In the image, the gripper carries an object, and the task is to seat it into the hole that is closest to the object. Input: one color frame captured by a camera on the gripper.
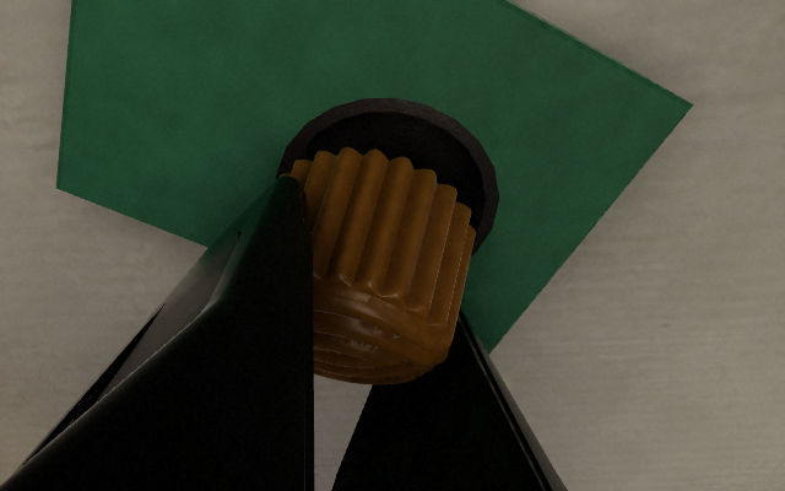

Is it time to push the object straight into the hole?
No. Swing the object's back end 6 degrees right and 18 degrees toward the camera, pivoting on its leading end. Move the object 2 mm right. Then push it straight in.
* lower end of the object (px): [373, 222]
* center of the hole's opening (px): [386, 202]
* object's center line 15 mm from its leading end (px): [348, 305]
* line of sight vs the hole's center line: 27 degrees
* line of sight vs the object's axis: 48 degrees
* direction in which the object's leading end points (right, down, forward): [0.19, -0.75, 0.64]
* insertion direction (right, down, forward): [0.05, -0.53, 0.84]
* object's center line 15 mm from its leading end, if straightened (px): [363, 282]
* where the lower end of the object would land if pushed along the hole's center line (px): [376, 203]
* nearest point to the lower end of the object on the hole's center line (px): [384, 221]
